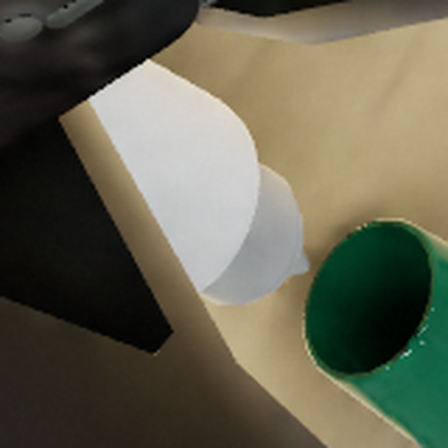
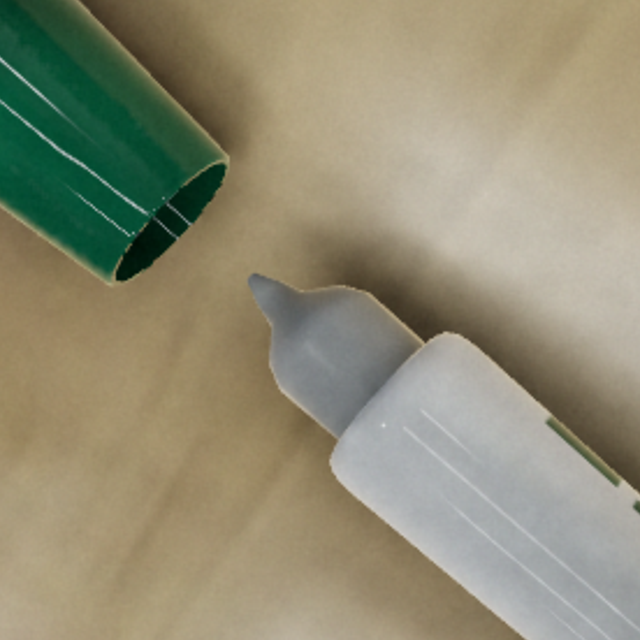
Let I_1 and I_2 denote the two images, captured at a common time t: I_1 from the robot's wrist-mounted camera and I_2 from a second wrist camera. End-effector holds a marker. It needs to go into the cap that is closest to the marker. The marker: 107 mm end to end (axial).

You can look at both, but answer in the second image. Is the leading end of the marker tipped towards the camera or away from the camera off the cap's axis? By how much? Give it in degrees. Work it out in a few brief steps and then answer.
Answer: If it were straight, the marker would be seen about 83° from end-on
It's seen about 77° from end-on
Its tail end leans 83 - 77 = 6° towards the camera, so its leading end points away from the camera
So: 6° away
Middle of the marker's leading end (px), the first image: (304, 266)
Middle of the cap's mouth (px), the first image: (367, 297)
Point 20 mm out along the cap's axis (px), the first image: (213, 196)
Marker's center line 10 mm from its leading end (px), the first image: (227, 227)
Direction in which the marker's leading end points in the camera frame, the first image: [0.71, 0.47, 0.53]
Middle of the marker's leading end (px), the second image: (251, 277)
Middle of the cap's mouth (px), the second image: (171, 222)
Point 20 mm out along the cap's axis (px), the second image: (360, 386)
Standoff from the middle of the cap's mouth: 7.3 mm
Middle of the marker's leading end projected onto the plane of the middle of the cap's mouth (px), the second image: (179, 214)
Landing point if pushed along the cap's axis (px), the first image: (359, 302)
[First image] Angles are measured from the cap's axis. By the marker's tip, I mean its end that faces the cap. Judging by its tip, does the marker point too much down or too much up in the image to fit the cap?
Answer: up
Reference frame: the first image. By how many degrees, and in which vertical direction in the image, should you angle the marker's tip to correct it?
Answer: 4° down
